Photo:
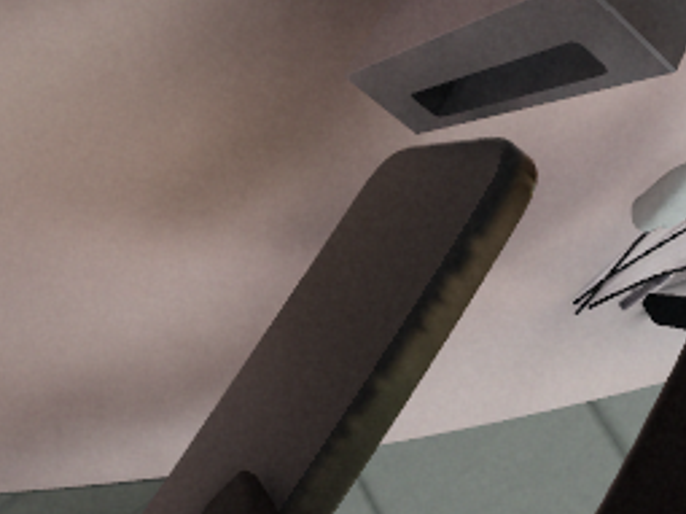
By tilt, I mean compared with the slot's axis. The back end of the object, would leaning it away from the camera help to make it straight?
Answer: No
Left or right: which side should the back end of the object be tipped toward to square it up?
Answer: Right
